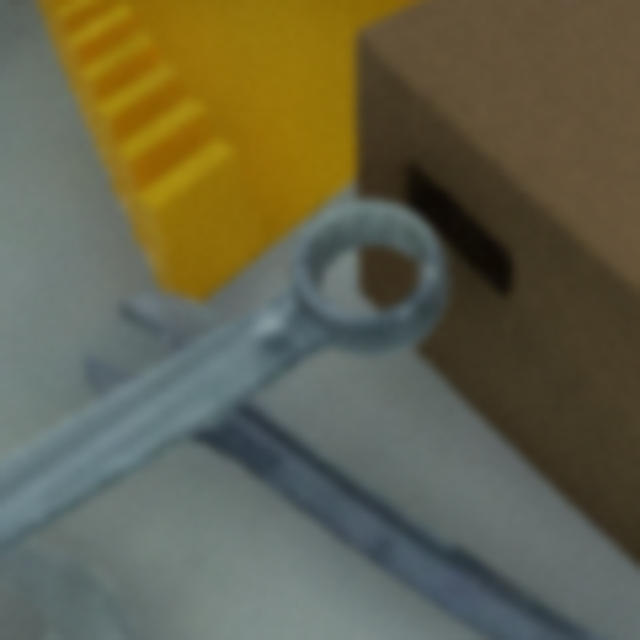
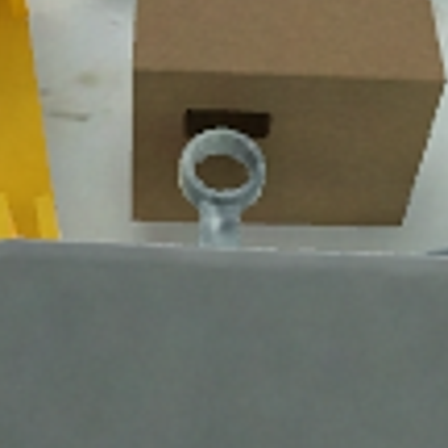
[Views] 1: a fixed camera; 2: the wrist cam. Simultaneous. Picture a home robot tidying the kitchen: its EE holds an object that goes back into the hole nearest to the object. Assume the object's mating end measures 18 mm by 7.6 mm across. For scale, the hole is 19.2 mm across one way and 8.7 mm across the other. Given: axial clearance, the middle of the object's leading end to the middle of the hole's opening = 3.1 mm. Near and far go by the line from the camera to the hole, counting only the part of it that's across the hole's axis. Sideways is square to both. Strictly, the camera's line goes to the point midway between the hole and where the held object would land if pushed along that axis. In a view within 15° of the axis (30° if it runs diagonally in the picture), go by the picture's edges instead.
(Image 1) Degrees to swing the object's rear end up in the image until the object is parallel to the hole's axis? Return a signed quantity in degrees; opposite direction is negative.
+1

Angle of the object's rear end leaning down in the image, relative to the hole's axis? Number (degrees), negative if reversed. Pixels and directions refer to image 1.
+1

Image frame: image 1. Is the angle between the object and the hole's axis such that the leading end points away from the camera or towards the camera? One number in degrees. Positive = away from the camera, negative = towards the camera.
-8

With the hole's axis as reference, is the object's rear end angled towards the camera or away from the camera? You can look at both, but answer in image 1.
away

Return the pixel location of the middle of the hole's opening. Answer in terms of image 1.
(457, 228)

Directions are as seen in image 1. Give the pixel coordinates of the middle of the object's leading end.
(433, 237)

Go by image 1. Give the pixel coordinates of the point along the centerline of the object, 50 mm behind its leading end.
(65, 466)

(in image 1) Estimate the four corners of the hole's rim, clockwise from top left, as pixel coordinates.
(406, 154), (514, 257), (508, 302), (405, 201)

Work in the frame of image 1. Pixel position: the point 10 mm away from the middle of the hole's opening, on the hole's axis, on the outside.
(389, 269)

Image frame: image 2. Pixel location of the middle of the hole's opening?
(226, 124)

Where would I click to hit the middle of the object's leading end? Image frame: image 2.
(223, 135)

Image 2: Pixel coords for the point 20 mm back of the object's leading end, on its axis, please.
(219, 218)

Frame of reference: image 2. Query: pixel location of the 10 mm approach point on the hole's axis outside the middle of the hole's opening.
(227, 160)

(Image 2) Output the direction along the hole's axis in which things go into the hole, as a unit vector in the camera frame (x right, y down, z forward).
[-0.04, -0.79, 0.62]

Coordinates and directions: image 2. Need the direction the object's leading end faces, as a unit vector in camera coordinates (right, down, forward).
[0.03, -0.86, 0.51]

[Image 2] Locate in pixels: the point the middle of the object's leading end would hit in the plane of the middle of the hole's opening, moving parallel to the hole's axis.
(223, 124)

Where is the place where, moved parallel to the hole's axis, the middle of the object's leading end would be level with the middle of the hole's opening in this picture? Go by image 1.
(453, 225)
